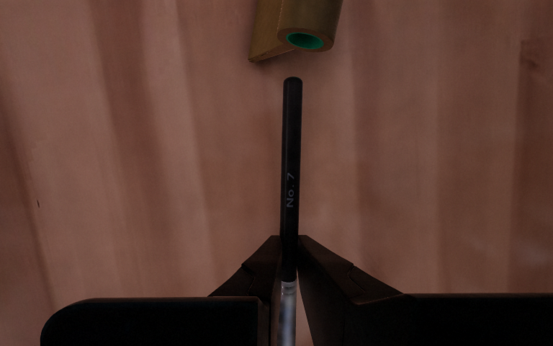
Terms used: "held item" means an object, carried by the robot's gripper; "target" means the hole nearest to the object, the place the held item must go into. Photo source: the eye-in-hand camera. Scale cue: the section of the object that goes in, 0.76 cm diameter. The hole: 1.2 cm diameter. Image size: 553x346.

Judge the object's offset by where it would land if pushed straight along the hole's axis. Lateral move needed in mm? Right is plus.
2 mm

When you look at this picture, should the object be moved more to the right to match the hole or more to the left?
right

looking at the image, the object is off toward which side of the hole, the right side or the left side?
the left side

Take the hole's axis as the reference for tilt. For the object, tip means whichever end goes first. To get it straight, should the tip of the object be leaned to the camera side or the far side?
Lean it 4° to the far side.

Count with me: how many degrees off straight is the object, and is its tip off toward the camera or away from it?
4 degrees, toward the camera.

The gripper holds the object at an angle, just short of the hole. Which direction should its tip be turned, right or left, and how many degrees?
Right, 10 degrees

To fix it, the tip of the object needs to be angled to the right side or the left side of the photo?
It needs to be angled to the right side.

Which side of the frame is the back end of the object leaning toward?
Right
